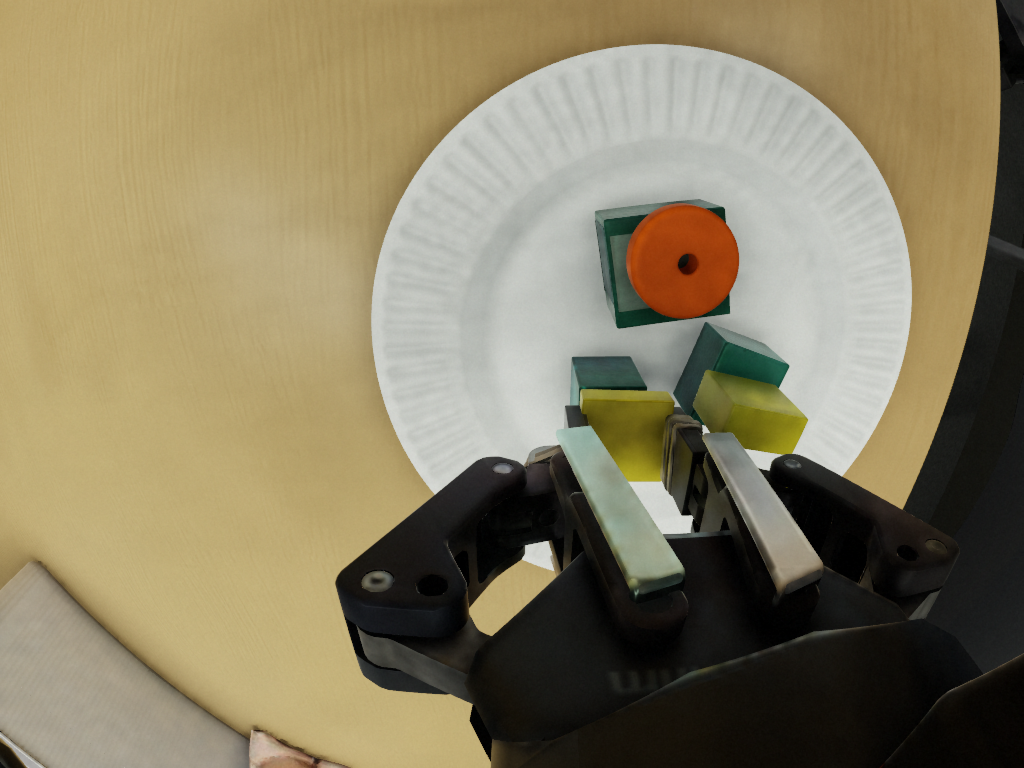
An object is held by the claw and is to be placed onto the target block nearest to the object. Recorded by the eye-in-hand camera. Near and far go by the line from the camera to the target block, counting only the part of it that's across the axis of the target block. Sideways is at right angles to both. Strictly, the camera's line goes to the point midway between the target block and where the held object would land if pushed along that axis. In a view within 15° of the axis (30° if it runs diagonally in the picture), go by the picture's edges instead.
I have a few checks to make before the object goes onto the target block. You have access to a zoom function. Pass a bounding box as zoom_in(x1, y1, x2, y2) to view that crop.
zoom_in(560, 320, 740, 500)
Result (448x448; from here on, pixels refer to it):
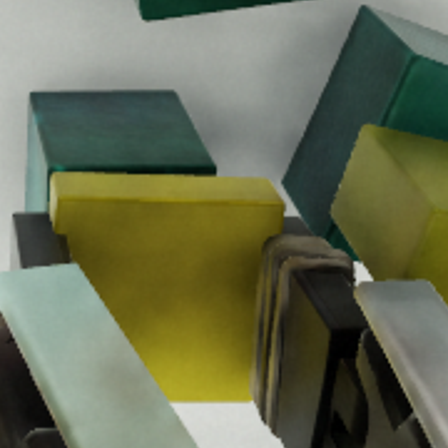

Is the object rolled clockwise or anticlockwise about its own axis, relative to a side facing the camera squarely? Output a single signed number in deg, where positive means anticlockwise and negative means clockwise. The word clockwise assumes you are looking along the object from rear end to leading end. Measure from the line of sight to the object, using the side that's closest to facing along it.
-24

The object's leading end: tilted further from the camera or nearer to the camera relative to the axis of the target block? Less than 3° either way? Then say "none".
further

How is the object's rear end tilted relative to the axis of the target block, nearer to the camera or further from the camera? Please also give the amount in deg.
5° nearer

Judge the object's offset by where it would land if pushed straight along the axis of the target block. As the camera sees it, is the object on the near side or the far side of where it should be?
the near side

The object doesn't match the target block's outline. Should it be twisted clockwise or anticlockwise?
anticlockwise

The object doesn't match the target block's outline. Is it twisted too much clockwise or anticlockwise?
clockwise

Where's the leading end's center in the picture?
(151, 275)

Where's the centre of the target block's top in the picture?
(125, 277)

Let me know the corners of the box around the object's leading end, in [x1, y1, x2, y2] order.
[35, 169, 270, 370]

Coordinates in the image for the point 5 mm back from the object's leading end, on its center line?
(157, 291)

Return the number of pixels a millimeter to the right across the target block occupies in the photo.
6.9

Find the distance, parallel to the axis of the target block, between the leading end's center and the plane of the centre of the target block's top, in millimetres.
2.8 mm

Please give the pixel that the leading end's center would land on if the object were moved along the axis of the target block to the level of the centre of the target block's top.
(148, 265)
